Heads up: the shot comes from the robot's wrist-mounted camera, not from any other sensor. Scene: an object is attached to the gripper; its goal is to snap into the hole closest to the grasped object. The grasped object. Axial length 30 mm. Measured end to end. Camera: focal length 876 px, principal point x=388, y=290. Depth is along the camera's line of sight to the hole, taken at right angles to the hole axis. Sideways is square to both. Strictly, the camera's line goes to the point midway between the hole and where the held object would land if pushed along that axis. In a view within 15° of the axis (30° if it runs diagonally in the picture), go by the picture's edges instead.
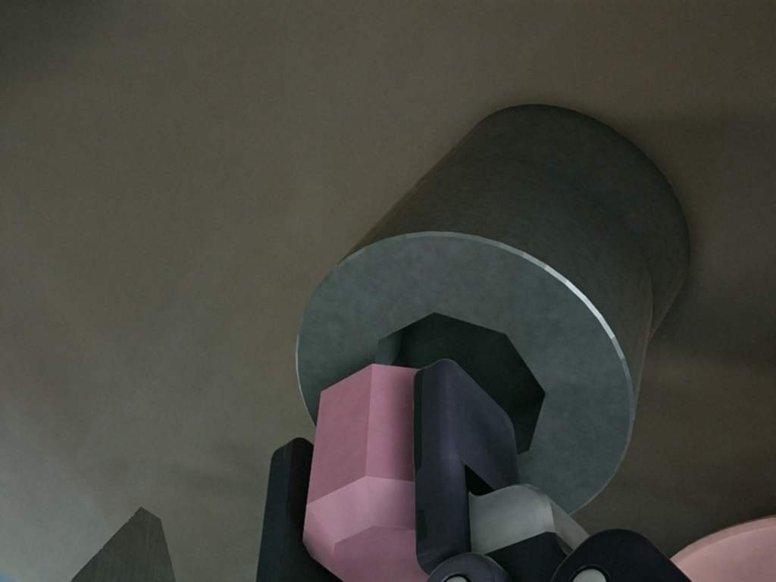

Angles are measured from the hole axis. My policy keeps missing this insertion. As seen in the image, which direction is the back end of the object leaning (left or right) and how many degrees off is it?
Right, 21 degrees
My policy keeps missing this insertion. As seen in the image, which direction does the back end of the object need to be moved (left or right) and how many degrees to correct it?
Left, 21 degrees
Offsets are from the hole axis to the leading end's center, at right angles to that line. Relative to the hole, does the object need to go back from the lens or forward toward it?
Forward toward the lens, 6.4 mm.
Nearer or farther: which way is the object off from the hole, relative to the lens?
Farther
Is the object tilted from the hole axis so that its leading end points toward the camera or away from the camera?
toward
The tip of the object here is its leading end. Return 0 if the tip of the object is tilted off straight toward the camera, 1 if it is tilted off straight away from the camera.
0
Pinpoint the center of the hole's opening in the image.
x=453, y=395
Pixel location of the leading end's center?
x=394, y=421
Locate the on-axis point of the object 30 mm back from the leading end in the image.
x=390, y=563
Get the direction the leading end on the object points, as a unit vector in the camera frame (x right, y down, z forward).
[0.03, -0.62, 0.79]
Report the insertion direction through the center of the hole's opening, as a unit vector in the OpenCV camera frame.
[0.33, -0.42, 0.84]
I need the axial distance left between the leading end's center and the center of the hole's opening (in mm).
7.3 mm
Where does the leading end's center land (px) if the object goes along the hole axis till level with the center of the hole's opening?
x=407, y=400
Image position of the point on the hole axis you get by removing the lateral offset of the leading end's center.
x=442, y=416
